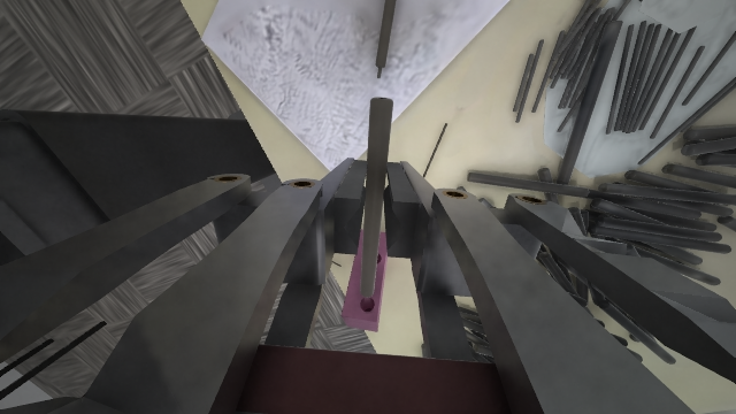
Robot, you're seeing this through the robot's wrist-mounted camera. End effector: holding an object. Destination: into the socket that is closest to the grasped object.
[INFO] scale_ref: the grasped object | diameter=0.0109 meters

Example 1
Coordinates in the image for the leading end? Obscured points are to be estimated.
(366, 292)
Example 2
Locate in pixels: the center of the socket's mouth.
(367, 304)
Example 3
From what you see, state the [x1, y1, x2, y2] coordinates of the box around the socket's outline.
[360, 296, 374, 312]
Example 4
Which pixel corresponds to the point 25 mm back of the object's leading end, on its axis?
(368, 270)
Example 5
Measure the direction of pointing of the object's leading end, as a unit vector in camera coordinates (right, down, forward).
[-0.05, 0.85, 0.52]
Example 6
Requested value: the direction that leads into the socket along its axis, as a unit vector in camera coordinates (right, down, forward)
[0.05, 0.62, 0.78]
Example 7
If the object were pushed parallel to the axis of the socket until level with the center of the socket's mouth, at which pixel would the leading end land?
(368, 301)
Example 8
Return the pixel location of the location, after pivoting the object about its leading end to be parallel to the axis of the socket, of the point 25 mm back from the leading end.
(365, 281)
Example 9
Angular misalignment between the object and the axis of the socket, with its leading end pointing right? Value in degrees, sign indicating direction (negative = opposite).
-9
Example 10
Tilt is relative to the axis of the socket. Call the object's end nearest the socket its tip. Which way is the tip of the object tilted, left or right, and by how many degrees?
Left, 9 degrees
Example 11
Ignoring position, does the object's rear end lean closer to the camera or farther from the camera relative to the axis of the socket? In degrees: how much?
19 degrees farther
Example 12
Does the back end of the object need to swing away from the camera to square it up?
No
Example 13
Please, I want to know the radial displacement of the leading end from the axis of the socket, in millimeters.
2.7
